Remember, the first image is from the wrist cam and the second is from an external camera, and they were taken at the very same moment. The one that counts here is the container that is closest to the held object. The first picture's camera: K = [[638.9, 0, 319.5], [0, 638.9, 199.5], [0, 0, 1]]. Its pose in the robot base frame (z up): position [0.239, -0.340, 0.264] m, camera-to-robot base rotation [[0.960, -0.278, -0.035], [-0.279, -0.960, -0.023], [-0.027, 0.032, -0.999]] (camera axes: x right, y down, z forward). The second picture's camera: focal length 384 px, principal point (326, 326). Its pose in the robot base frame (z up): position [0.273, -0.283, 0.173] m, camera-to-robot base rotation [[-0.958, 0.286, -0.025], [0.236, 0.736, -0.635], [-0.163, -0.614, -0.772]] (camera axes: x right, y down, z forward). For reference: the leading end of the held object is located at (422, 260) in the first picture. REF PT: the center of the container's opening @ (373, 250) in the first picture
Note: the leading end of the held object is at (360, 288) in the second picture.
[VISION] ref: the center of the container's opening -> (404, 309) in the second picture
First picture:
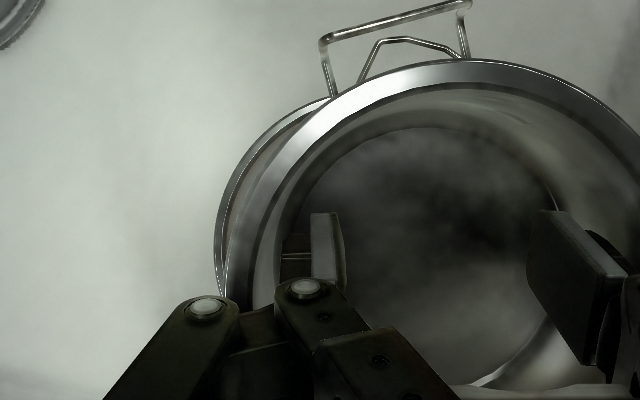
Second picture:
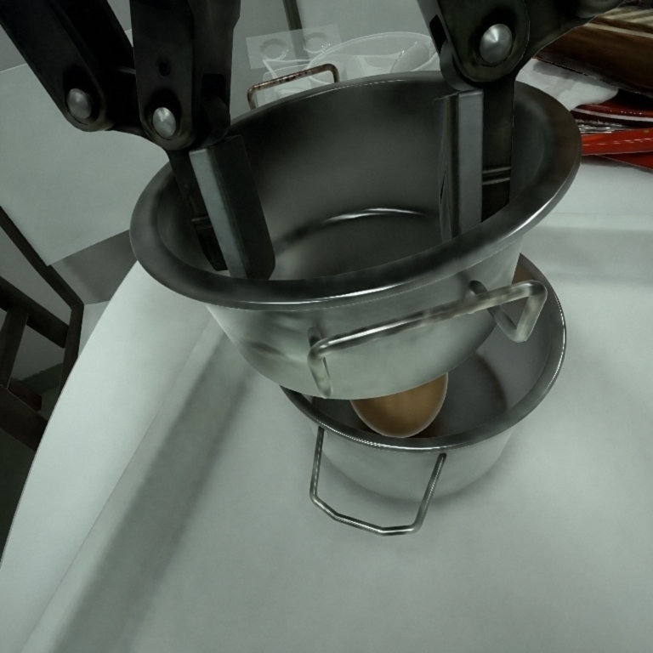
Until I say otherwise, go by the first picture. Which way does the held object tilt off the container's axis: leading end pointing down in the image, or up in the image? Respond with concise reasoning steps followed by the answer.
Leading end at (422, 260)
30 mm back along its center line: (446, 284)
If it were straight, that would be at (440, 276)
The difference has a component of 7.5 px down in the image
At about 4.22 px/mm, that's 7.5 / 4.22 = 1.8 mm
Its back end leans asin(1.8 / 30) = 3° that way, so its leading end points up in the image
=> Up
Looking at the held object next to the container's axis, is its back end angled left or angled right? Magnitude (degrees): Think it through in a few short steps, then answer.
Leading end at (422, 260)
30 mm back along its center line: (446, 284)
If it were straight, that would be at (440, 276)
The difference has a component of 6.2 px right
At about 4.26 px/mm, that's 6.2 / 4.26 = 1.5 mm
Its back end leans asin(1.5 / 30) = 3° that way, so its leading end points left
=> 3 deg right
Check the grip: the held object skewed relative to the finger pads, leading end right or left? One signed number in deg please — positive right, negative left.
0
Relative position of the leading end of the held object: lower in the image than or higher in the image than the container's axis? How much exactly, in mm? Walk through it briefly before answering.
Leading end at (422, 260), container at (373, 250)
Gap along the axis ≈ 10.1 mm
Pushed straight in, it lands at (418, 256)
Its miss has a component of 5.1 px down in the image
Scale that way ≈ 3.34 px/mm
Offset = 5.1 / 3.34 = 1.5 mm
=> 1.5 mm lower
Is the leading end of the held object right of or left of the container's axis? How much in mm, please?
13.5 mm right
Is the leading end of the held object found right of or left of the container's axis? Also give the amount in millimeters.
13.5 mm right
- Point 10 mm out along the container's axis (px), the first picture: (375, 254)
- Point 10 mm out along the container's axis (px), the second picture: (403, 288)
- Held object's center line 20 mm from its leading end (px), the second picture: (350, 237)
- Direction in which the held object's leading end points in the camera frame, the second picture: [0.21, 0.66, 0.73]
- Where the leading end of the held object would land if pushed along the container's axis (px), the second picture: (363, 308)
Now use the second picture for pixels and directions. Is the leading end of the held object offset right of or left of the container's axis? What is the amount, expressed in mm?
13.5 mm left
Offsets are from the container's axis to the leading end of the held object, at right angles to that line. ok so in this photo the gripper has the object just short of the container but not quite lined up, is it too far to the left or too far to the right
too far to the left
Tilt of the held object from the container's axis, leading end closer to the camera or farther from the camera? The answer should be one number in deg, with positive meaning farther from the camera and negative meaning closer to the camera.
-3
